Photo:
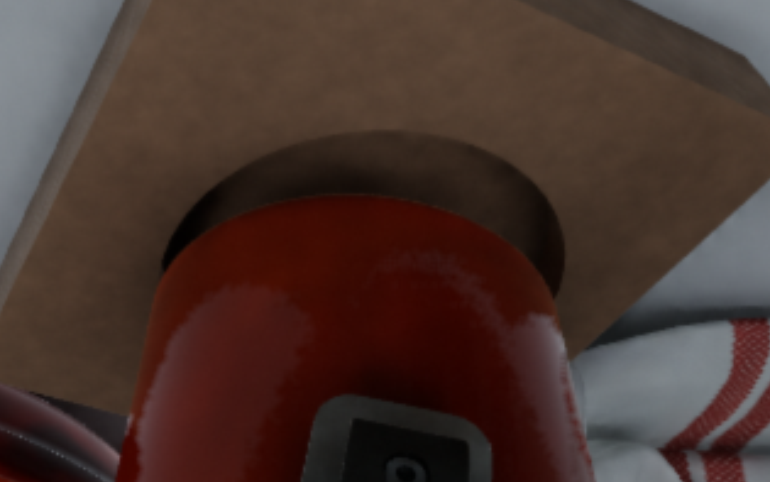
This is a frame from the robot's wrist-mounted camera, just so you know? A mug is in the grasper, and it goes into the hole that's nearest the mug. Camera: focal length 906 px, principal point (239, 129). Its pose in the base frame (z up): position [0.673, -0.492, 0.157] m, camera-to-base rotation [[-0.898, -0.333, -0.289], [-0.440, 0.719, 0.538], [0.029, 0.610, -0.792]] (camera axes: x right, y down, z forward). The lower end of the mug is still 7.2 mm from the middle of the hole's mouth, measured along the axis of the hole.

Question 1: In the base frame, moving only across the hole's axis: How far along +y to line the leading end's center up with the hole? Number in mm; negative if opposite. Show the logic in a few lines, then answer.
Move right ≈ 3.4 mm, along [-0.80, -0.60, 0.00]
Move farther from the camera ≈ -1.1 mm, along [-0.60, 0.80, 0.00]
y: 3.4 × -0.6 + -1.1 × 0.8 = -2.9 mm
Answer: -2.9
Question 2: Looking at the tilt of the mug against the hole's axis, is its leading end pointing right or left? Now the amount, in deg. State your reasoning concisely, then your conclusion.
Leading end at (349, 322)
10 mm back along its center line: (349, 364)
If it were straight, that would be at (355, 362)
The difference has a component of 6.5 px left
At about 5.16 px/mm, that's 6.5 / 5.16 = 1.3 mm
Its back end leans asin(1.3 / 10) = 7° that way, so its leading end points right
Answer: 7° right
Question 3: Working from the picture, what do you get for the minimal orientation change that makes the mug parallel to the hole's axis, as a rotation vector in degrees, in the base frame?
[6, -4, 0]
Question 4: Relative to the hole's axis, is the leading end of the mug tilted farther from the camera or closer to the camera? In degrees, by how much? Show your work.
If it were straight, the mug would be seen about 50° from end-on
It's seen about 53° from end-on
Its back end leans 53 - 50 = 3° farther from the camera, so its leading end points closer to the camera
Answer: 3° closer
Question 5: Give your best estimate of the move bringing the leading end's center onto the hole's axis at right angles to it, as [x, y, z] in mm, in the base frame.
[-2.1, -2.9, 0.0]
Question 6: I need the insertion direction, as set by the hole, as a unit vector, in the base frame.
[0.00, 0.00, -1.00]
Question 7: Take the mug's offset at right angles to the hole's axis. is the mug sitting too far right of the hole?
no
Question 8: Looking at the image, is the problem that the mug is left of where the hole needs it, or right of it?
It's left of it.
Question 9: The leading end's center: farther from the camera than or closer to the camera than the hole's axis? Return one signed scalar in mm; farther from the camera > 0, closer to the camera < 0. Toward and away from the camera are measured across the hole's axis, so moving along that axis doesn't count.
1.1
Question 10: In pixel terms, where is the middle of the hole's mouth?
(360, 289)
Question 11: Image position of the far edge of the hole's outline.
(379, 408)
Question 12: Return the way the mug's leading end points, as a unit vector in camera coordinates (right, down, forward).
[0.09, -0.66, 0.75]
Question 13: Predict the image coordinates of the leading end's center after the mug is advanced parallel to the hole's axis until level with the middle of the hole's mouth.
(345, 295)
